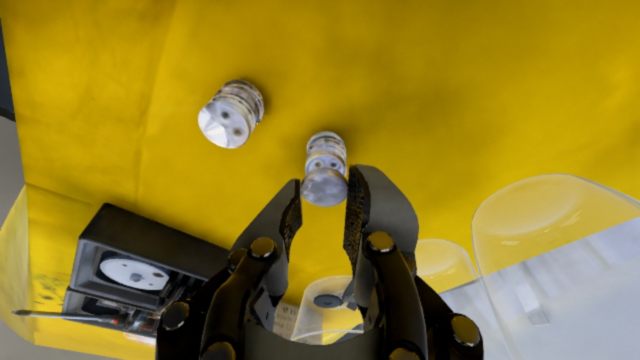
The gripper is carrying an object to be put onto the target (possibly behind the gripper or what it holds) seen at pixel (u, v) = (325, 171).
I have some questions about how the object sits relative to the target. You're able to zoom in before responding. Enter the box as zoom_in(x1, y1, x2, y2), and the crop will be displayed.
zoom_in(280, 100, 380, 200)
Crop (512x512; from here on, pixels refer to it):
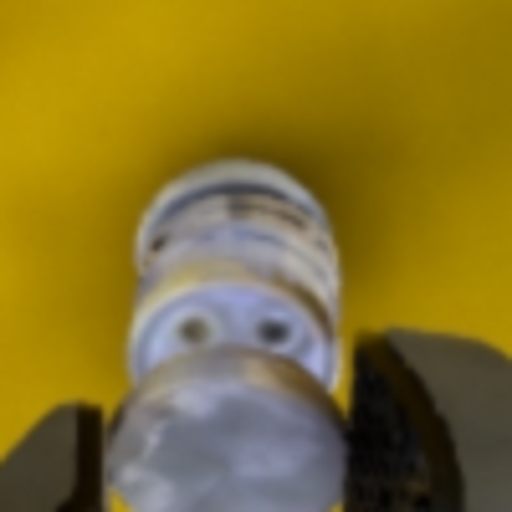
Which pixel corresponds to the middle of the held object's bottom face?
[231, 426]
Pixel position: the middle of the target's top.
[233, 366]
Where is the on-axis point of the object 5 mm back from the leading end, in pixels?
[229, 459]
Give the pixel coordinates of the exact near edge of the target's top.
[235, 278]
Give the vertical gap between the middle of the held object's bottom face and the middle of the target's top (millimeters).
17 mm
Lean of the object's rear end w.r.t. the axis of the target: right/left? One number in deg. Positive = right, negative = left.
-1
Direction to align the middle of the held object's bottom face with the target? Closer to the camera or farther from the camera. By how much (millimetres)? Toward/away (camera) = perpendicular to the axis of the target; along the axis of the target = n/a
Farther, 6 mm
